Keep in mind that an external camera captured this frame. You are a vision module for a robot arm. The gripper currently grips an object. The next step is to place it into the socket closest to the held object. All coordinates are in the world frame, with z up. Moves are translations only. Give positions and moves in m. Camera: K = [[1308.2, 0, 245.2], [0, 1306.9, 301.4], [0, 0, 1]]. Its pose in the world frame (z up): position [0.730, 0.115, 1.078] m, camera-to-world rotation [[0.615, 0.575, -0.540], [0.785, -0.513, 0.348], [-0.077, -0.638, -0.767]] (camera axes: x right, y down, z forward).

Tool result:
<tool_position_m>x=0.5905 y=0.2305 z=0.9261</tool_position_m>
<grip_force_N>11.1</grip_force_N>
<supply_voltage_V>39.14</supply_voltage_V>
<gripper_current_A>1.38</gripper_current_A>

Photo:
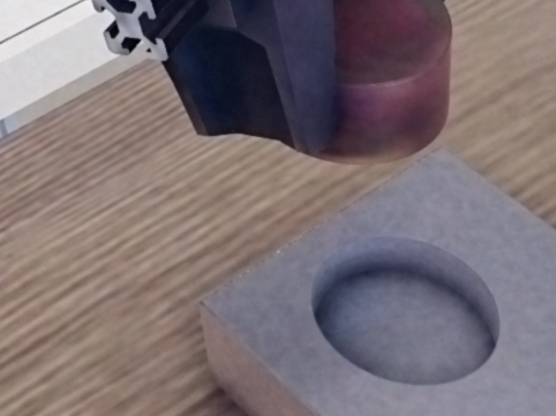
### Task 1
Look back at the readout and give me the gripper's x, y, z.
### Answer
x=0.5905 y=0.2305 z=0.9261
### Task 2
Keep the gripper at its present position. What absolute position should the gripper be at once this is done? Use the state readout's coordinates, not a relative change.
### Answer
x=0.5905 y=0.2305 z=0.9261
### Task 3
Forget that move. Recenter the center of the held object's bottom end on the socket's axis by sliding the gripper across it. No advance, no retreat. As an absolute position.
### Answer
x=0.6013 y=0.2360 z=0.9261
